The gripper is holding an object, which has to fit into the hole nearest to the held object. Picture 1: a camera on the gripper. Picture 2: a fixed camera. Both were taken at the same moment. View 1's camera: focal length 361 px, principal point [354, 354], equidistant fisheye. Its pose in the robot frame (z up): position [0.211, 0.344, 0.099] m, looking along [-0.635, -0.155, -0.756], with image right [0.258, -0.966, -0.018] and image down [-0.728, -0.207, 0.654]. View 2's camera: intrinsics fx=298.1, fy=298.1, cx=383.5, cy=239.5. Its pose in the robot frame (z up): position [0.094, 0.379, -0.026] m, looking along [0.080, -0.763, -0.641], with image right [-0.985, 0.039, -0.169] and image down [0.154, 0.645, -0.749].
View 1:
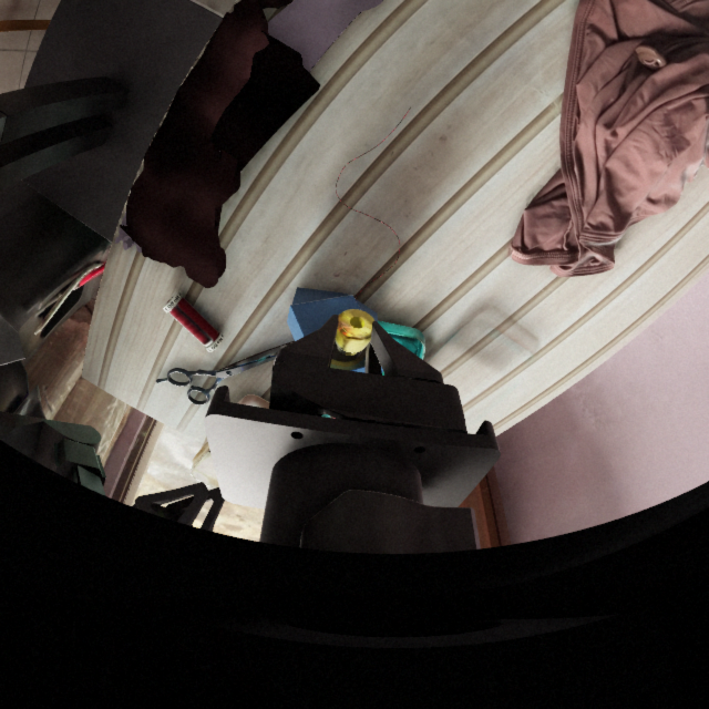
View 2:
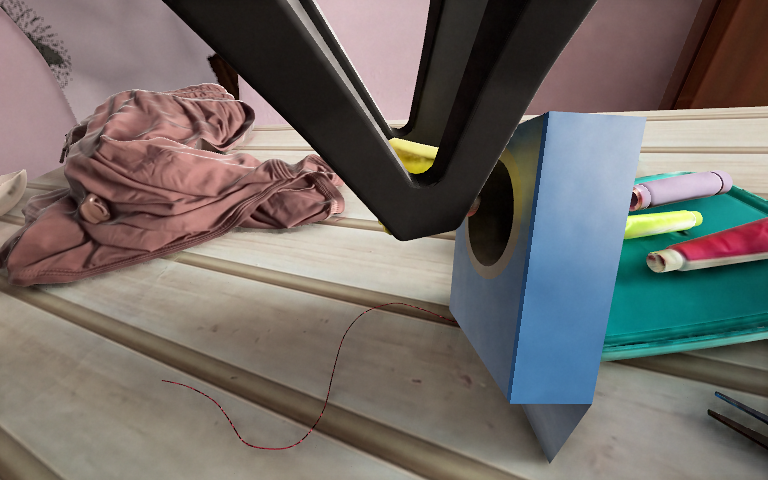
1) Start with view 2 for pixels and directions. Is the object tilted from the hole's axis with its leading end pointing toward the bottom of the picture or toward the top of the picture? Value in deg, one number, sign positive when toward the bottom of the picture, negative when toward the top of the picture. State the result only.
-1
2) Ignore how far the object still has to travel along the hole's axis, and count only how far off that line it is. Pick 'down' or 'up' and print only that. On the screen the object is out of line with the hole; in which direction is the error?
up
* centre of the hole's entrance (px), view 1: [341, 343]
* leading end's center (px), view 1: [348, 346]
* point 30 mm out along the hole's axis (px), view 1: [354, 311]
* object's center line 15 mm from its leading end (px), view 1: [354, 331]
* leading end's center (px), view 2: [472, 190]
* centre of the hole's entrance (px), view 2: [486, 213]
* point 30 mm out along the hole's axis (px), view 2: [367, 208]
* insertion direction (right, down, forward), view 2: [1.00, 0.03, 0.06]
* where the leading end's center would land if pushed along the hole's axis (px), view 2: [487, 191]
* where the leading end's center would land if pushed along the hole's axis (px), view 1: [346, 350]
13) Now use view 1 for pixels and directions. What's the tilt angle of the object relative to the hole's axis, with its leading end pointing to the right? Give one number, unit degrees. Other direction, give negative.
2
